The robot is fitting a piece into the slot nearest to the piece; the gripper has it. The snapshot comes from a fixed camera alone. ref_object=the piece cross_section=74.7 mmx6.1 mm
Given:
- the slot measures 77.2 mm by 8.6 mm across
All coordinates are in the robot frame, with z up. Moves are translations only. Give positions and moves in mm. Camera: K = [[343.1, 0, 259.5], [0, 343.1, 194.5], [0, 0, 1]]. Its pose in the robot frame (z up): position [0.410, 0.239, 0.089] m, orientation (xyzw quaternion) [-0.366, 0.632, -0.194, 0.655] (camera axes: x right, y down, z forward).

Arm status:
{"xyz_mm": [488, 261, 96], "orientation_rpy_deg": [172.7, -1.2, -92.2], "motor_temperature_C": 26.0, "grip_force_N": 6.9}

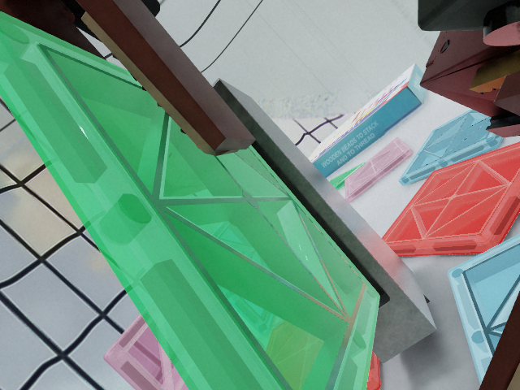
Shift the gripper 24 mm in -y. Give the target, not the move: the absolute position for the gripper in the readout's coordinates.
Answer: [488, 237, 96]

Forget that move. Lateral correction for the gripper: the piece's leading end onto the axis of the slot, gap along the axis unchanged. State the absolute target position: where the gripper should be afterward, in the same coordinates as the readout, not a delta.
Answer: [487, 263, 91]

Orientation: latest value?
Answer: [172.7, -1.2, -92.2]
